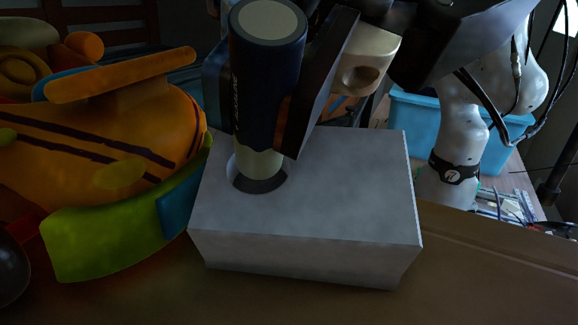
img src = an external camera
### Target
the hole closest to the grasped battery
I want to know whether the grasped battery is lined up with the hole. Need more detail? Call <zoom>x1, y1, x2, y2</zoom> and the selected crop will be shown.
<zoom>160, 0, 420, 260</zoom>
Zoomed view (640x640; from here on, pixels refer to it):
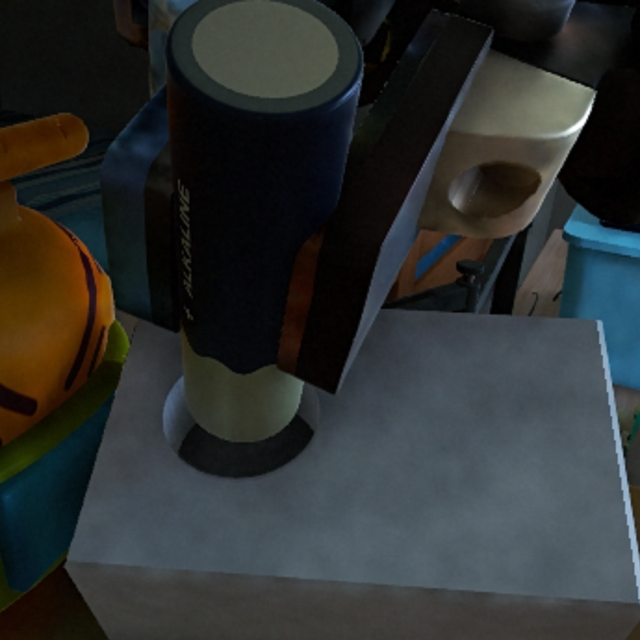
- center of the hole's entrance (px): (241, 411)
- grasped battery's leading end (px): (242, 397)
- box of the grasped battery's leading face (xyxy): [186, 349, 298, 447]
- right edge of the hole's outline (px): (318, 399)
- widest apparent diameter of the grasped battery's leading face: 113 px
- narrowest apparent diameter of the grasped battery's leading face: 97 px
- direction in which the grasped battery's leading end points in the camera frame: [-0.11, 0.49, 0.87]
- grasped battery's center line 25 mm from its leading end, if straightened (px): (219, 246)
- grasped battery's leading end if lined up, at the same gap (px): (239, 400)

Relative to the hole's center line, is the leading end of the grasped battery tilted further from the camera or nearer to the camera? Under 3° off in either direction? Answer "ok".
further
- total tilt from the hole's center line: 10.5°
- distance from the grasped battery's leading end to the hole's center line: 1 mm
